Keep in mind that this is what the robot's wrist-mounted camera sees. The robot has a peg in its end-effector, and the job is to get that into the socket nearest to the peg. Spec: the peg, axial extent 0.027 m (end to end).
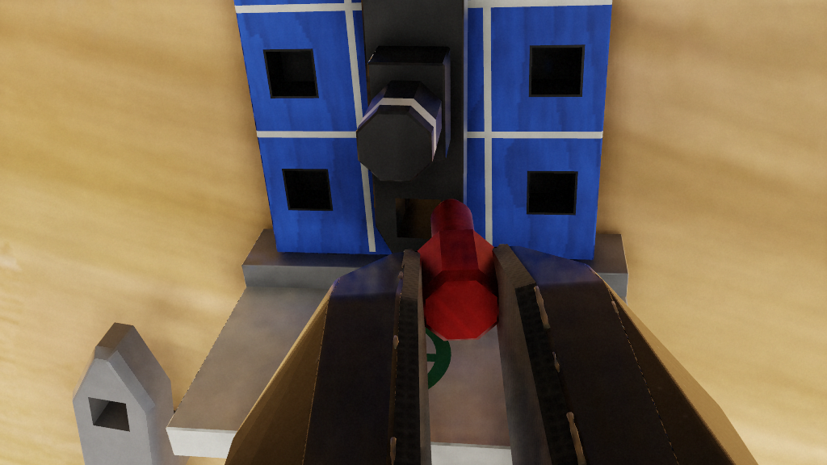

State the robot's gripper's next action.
Tilt the peg's tail end 8.2 deg left and 2.6 deg away from the camera, pivoting on its leading end. Shift the peg 5 mm left and 6 mm away from the camera. Then slide it straight in.
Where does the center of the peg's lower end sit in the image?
(450,209)
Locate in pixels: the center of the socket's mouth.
(418,218)
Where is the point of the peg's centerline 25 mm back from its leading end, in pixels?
(460,301)
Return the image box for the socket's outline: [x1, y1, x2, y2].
[395, 197, 441, 239]
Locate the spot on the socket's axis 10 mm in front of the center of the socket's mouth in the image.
(410,250)
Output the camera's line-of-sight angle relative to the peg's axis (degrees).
28.5 deg
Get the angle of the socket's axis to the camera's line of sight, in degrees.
30.8 deg
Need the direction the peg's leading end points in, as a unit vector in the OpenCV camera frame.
[-0.01, -0.50, 0.87]
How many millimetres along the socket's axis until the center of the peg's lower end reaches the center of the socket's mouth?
6 mm
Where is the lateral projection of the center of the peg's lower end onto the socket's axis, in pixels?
(413,236)
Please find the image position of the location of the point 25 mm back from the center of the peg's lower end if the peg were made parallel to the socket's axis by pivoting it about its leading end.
(431,303)
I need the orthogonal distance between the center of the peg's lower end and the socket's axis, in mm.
8 mm
